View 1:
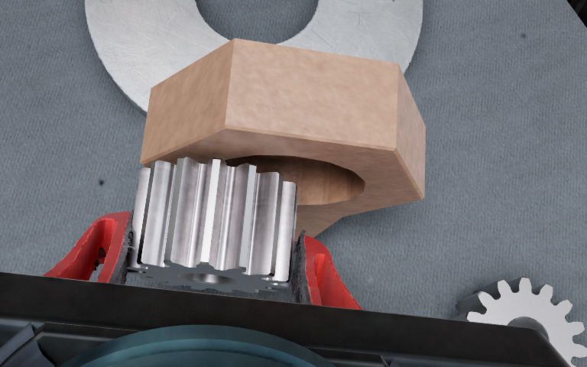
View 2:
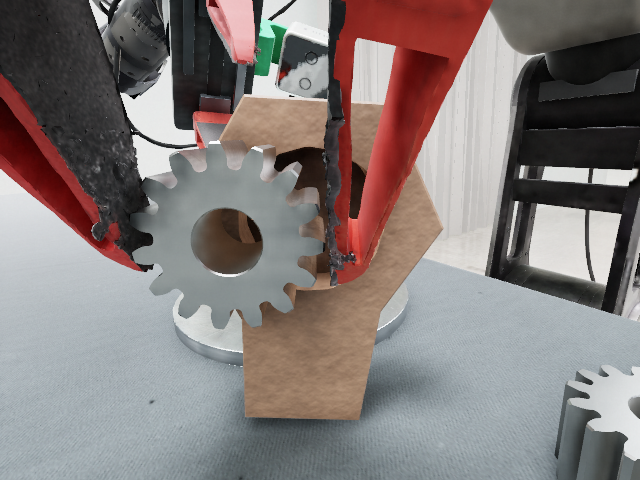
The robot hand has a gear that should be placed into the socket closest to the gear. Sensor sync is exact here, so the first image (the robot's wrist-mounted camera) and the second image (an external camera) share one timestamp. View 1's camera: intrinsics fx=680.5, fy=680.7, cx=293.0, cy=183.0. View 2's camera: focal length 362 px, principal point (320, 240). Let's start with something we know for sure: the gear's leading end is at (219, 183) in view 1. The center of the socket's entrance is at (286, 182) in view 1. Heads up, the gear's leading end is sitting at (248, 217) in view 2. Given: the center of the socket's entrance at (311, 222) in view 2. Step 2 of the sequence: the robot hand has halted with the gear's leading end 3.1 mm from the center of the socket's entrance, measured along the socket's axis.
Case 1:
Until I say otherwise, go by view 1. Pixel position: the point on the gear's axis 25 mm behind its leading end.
(208, 276)
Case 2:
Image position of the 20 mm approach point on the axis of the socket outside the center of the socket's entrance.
(280, 254)
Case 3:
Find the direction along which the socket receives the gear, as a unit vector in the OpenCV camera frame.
[0.07, -0.95, 0.30]
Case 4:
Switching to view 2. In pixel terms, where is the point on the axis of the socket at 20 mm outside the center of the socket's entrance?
(311, 241)
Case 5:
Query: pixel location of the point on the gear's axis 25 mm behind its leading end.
(227, 242)
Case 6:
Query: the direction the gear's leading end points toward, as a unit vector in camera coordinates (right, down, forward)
[-0.01, -0.27, 0.96]
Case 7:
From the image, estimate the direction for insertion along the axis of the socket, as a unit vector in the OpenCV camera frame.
[-0.02, -0.27, 0.96]
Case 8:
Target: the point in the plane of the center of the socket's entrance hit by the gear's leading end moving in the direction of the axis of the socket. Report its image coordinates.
(249, 215)
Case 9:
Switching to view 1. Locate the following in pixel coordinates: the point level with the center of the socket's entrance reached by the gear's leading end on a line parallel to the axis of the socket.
(220, 173)
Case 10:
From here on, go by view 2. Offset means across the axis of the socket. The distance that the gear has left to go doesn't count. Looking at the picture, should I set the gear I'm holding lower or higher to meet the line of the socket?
lower
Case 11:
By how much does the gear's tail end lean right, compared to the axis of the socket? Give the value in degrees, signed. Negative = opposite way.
-0.3
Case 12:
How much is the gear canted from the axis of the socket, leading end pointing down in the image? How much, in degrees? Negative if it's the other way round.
-0.2
